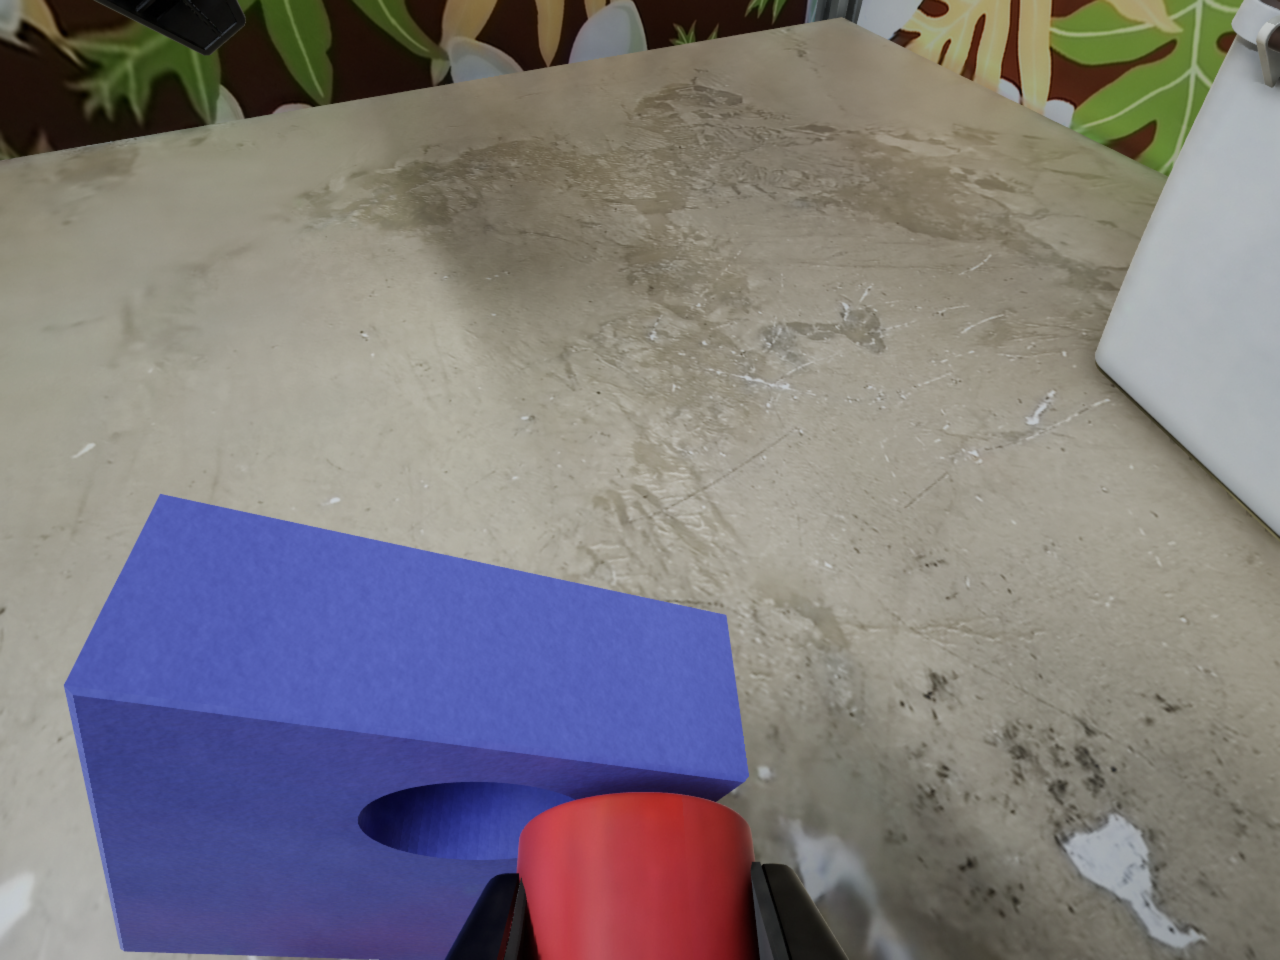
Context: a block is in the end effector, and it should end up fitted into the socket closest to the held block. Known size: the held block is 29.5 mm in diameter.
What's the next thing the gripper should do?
Shift the block 20.5 mm to the left and 7.6 mm away from the viewer. Then guide it straight in.
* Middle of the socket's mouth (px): (479, 825)
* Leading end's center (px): (635, 834)
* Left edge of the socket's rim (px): (359, 827)
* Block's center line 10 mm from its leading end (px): (637, 922)
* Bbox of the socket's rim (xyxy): [358, 782, 595, 859]
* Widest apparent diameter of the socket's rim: 238 px
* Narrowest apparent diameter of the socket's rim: 78 px
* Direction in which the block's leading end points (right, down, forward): [-0.03, -0.72, 0.69]
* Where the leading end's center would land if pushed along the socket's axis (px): (634, 803)
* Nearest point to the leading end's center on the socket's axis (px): (476, 856)
